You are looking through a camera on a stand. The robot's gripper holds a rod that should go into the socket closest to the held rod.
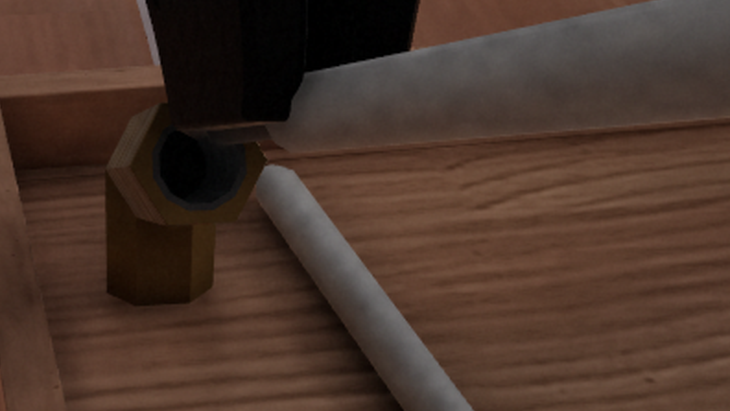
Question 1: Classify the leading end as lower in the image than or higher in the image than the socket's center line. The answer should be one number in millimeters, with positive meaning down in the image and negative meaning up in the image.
-4.5
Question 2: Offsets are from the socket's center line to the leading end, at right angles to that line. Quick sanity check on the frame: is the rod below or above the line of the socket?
Above
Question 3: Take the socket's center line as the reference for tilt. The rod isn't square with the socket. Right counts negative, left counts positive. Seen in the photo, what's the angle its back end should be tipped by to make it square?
12°
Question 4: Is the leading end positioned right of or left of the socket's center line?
Right
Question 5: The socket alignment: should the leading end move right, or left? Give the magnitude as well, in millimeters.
2.5 mm left
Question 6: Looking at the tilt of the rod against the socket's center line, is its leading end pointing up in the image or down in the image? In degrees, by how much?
1 degree down
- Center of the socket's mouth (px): (199, 163)
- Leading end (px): (222, 125)
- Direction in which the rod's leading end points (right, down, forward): [-0.36, -0.11, 0.93]
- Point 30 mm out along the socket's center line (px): (239, 159)
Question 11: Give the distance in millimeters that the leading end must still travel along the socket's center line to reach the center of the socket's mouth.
Unclear from nearly end-on: probably 0 to 14 mm. A look from the side would settle it.
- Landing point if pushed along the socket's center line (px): (219, 126)
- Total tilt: 12 degrees
